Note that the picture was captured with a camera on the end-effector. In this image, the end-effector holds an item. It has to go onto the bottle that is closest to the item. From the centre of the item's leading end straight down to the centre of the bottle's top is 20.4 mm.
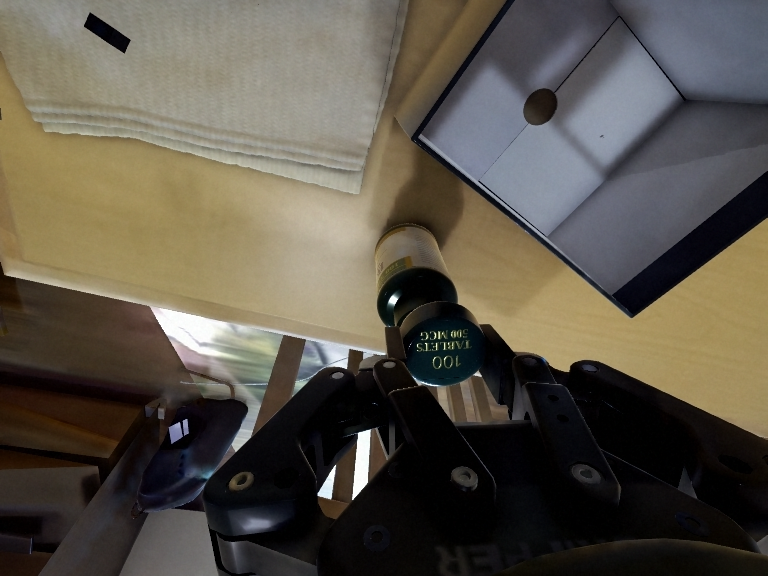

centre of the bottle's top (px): (423, 329)
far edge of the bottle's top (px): (428, 349)
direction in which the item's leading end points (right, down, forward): [0.00, -0.46, 0.89]
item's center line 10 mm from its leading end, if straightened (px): (442, 349)
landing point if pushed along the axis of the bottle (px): (432, 311)
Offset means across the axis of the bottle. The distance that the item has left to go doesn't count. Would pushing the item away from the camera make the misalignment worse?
No
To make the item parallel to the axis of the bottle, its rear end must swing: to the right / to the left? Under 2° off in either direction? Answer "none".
none
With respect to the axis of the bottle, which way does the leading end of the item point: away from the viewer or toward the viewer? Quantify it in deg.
4° away
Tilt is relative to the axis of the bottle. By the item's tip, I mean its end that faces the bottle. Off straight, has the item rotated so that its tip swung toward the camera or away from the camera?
Away from the camera
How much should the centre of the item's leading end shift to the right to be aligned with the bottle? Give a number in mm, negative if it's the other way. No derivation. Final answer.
-7.2
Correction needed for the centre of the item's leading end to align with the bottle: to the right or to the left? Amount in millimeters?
7.2 mm left
